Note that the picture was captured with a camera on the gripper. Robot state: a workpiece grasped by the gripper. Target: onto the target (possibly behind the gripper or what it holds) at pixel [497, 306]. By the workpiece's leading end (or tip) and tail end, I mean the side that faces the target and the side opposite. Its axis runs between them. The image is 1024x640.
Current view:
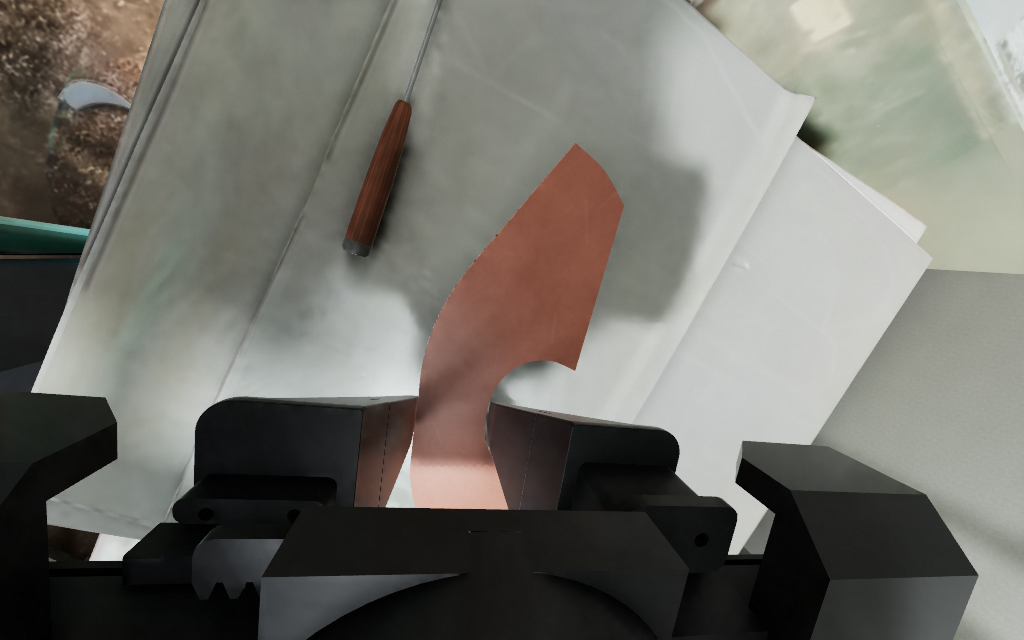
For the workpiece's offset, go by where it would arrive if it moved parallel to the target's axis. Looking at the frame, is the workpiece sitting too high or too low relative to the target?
Too low
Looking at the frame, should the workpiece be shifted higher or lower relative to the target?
Higher
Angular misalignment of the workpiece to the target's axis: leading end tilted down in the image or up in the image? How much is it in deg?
up, 6°
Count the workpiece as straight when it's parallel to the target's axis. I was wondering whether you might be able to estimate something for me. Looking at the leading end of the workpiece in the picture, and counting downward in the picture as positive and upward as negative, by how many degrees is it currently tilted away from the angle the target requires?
-6°
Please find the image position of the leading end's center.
[500, 379]
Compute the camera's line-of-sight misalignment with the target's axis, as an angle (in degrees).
11°
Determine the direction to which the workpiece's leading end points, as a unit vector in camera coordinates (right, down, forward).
[-0.15, -0.29, 0.94]
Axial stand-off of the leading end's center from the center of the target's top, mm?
Hard to tell when looking along the axis: probably 27 to 46 mm. A side view would help.
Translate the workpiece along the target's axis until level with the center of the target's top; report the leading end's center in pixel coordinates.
[490, 351]
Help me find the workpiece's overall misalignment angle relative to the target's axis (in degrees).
6°
